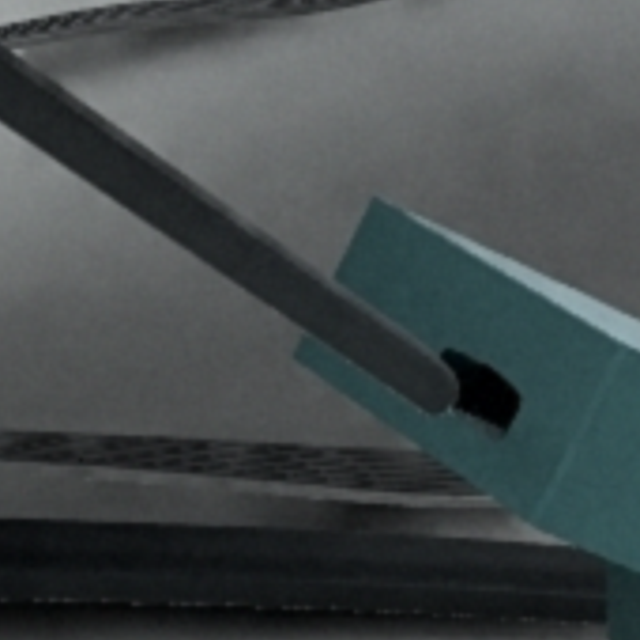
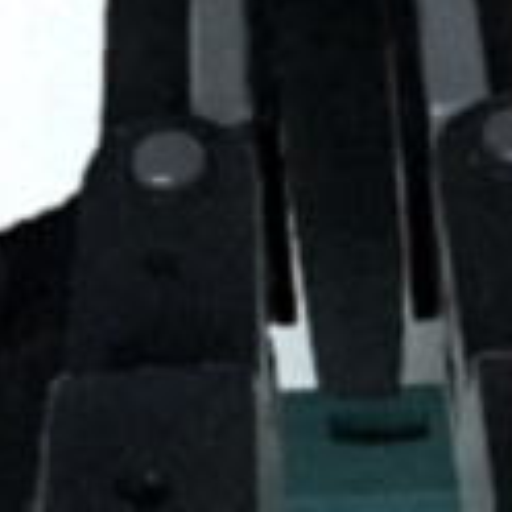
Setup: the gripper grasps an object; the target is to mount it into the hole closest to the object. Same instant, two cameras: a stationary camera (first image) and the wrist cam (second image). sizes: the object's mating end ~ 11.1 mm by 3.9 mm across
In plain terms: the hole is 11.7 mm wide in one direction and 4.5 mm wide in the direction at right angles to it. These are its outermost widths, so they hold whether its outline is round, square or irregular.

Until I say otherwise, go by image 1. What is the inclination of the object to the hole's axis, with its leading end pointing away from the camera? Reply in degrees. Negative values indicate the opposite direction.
1
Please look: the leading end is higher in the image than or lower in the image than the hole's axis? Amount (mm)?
0.6 mm lower
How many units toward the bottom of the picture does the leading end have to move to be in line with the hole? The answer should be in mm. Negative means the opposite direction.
-0.6
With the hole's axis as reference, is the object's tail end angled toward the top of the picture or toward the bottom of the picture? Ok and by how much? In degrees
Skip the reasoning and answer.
9 degrees up
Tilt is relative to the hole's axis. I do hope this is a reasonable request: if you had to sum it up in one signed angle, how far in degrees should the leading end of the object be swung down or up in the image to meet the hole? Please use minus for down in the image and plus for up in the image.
+9°
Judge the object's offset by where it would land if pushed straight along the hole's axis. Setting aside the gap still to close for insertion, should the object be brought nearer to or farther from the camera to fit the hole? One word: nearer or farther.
farther
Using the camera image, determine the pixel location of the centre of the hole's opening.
(473, 391)
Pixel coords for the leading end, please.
(430, 381)
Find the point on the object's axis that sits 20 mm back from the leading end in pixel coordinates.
(245, 249)
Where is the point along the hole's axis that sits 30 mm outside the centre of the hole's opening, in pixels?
(164, 254)
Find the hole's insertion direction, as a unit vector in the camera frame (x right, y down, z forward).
[0.76, 0.35, 0.55]
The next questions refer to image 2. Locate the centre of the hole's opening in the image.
(378, 427)
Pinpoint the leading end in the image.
(360, 391)
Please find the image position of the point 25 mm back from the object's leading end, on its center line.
(351, 258)
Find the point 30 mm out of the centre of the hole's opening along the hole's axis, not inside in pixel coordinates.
(366, 232)
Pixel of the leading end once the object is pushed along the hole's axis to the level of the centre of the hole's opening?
(362, 425)
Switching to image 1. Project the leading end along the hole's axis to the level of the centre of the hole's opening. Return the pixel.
(483, 404)
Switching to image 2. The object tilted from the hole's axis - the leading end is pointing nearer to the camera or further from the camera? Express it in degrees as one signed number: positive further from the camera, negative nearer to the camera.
9
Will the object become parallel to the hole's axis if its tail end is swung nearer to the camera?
no
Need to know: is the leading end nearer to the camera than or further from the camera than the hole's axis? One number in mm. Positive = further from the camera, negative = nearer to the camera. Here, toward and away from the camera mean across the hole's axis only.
0.4
